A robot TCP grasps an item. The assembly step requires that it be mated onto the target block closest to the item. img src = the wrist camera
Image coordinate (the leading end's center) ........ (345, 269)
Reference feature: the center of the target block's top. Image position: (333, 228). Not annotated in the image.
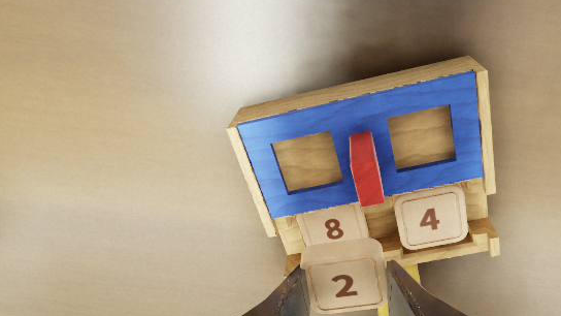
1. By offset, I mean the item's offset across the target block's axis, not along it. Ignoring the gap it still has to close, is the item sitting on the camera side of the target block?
Yes
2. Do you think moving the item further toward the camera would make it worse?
Yes
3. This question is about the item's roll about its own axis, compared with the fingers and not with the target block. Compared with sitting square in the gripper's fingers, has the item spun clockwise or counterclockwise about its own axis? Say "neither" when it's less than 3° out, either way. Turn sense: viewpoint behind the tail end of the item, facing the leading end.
counterclockwise
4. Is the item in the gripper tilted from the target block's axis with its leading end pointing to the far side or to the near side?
near side
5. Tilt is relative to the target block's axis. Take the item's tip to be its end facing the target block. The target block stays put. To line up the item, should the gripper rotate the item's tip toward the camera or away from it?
Rotate the tip 5° away from the camera.
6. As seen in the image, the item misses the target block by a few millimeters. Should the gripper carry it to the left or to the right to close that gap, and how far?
To the left, 5.0 mm
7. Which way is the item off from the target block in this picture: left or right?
right
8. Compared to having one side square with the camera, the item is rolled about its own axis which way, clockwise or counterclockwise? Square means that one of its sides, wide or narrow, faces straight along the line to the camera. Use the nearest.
counterclockwise
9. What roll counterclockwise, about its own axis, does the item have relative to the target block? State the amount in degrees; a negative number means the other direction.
-4
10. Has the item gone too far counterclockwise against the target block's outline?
No
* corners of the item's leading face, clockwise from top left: (298, 245), (380, 234), (388, 291), (314, 300)
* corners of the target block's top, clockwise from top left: (291, 208), (358, 194), (372, 248), (310, 260)
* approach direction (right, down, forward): [-0.01, -0.48, 0.88]
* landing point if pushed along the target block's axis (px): (345, 218)
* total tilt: 5°
